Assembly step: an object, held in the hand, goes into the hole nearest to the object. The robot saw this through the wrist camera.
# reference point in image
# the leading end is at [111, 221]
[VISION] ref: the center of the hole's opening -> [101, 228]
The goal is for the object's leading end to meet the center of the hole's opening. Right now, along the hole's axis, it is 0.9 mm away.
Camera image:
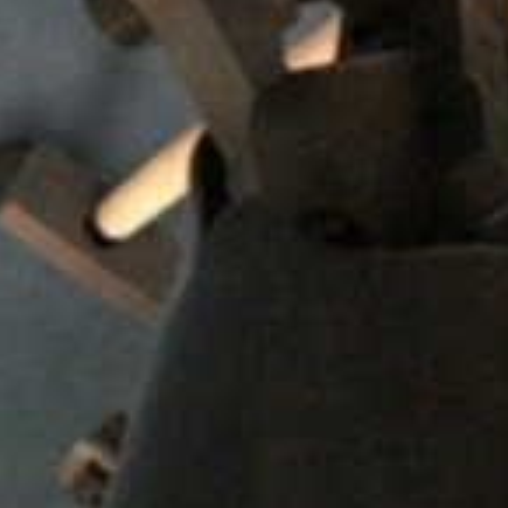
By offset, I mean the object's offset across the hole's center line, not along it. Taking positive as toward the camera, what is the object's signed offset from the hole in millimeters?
-4.7 mm
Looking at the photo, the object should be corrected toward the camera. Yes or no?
Yes
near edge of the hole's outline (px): [87, 237]
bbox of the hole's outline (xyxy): [82, 207, 120, 248]
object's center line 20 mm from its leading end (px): [139, 201]
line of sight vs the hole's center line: 40 degrees
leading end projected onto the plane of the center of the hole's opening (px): [109, 222]
